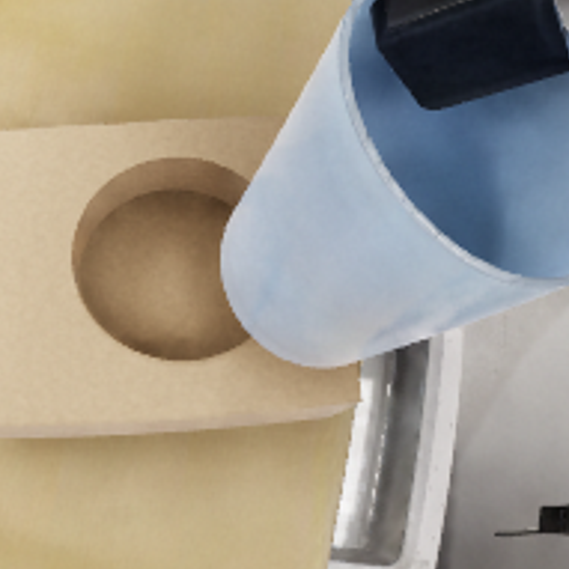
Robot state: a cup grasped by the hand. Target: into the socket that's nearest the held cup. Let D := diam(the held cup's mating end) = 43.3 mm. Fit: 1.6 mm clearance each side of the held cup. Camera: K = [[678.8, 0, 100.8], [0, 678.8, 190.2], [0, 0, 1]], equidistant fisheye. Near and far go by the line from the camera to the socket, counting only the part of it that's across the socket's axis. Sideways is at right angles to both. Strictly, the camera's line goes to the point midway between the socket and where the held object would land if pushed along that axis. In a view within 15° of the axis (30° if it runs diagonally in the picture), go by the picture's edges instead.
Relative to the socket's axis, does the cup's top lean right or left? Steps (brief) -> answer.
Leading end at [313, 270]
50 mm back along its center line: [444, 160]
If it were straight, that would be at [394, 153]
The difference has a component of 52.6 px right
At about 6.65 px/mm, that's 52.6 / 6.65 = 7.9 mm
Its top leans asin(7.9 / 50) = 9° that way, so its leading end points left
=> Right
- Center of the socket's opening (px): [180, 253]
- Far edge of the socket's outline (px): [222, 165]
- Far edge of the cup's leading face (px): [341, 191]
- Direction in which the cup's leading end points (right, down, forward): [-0.12, 0.42, 0.90]
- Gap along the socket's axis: 4.0 mm
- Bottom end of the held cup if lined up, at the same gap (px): [182, 246]
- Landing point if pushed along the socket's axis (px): [309, 276]
